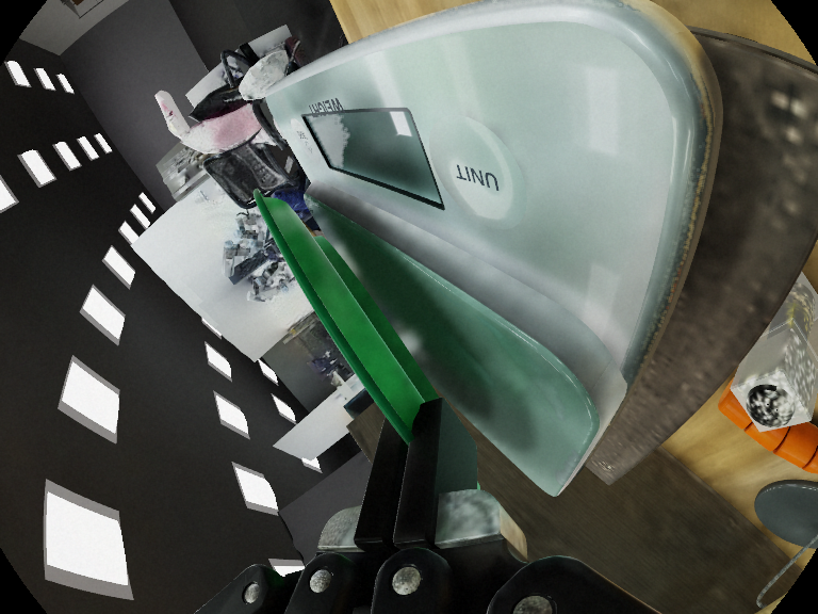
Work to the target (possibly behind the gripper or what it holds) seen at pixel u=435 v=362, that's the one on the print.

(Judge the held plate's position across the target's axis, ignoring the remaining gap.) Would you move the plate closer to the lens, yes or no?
Yes

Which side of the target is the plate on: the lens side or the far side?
the far side

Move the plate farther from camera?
No

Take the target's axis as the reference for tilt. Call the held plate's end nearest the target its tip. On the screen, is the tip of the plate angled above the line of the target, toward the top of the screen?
No

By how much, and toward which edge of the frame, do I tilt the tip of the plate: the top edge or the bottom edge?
5° toward the top edge

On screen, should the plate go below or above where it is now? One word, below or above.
below

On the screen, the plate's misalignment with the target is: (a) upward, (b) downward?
(a) upward

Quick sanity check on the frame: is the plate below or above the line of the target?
Above
